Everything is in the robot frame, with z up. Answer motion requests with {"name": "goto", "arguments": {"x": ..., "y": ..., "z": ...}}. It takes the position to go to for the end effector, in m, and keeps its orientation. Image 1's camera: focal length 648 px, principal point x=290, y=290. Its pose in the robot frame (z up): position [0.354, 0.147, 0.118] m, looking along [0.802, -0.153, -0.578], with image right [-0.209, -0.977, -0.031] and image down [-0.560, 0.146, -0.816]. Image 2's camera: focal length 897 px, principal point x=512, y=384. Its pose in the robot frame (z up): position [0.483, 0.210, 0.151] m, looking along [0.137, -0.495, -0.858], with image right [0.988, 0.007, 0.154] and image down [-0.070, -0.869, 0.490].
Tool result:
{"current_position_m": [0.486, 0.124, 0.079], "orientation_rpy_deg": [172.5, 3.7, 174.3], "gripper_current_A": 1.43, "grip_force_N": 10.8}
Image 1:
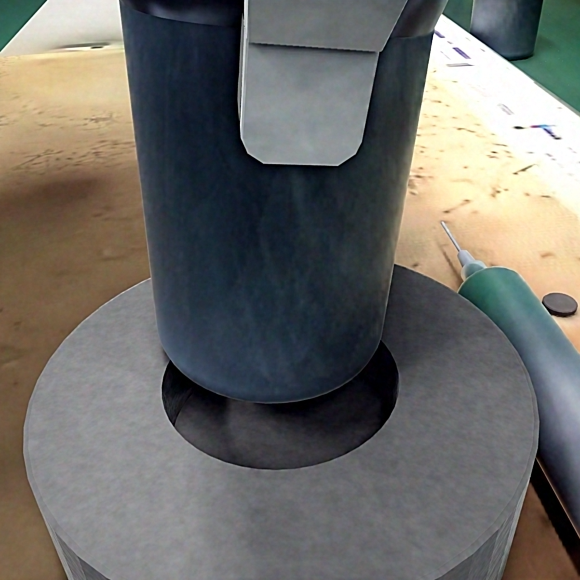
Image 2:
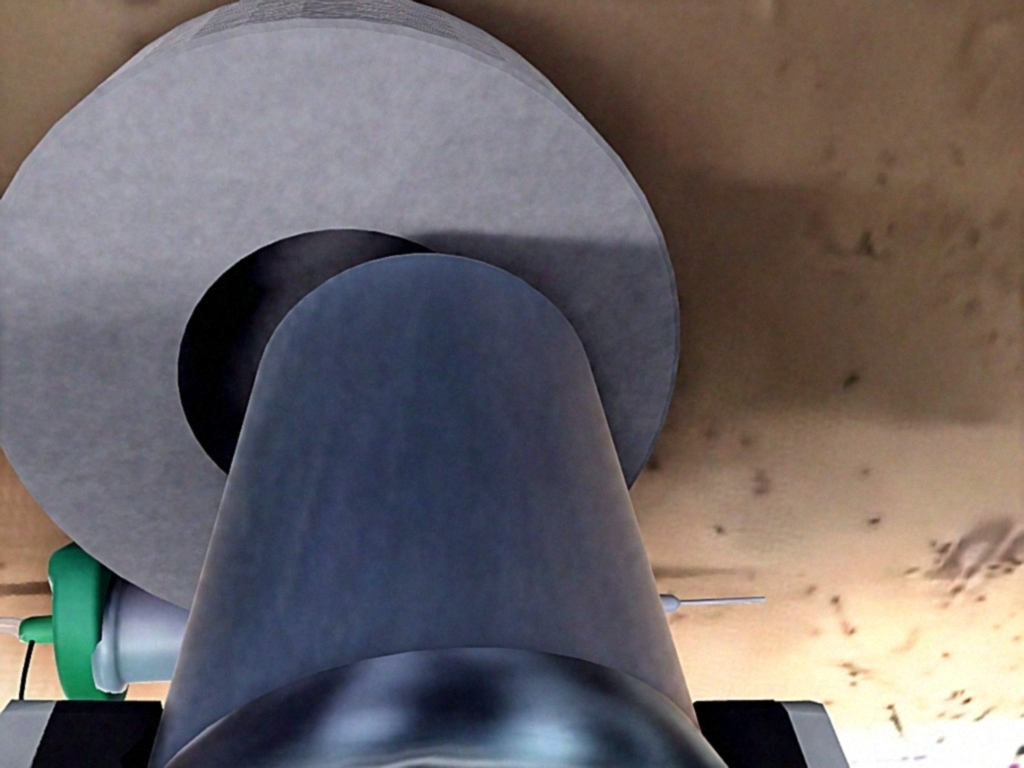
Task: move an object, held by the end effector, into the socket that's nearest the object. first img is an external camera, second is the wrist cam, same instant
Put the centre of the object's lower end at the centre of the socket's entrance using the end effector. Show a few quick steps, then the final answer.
Now at [0.486, 0.124, 0.079]
Move by [-0.014, 0.000, -0.006]
x: 0.486 - 0.014 = 0.472
y: 0.124 + 0.000 = 0.124
z: 0.079 - 0.006 = 0.073
Answer: {"name": "goto", "arguments": {"x": 0.472, "y": 0.124, "z": 0.073}}
